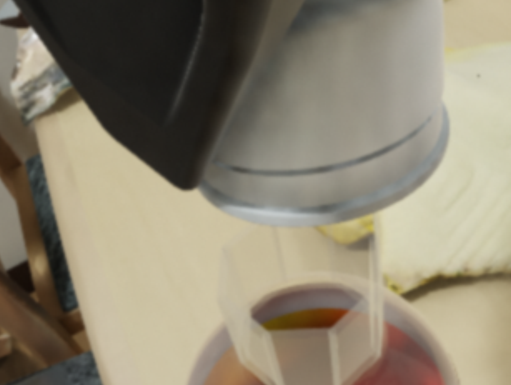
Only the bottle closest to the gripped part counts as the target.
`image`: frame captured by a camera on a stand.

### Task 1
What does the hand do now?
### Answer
Tilt the gripped part's top 3 degrees to the right and 3 degrees toward the viewer, pivoting on its lower end. Move the gripped part 4.9 mm to the left and 2.7 mm toward the viewer. Then guide it straight on.
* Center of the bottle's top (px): (298, 266)
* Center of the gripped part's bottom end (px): (316, 135)
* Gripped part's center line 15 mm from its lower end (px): (295, 26)
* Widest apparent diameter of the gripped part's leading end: 261 px
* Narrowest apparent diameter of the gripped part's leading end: 157 px
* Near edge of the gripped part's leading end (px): (333, 226)
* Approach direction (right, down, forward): [0.12, 0.51, 0.85]
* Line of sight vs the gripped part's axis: 54 degrees
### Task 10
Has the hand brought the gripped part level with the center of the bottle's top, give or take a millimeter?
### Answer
No
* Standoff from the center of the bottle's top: 21.9 mm
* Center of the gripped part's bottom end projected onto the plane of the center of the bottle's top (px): (328, 248)
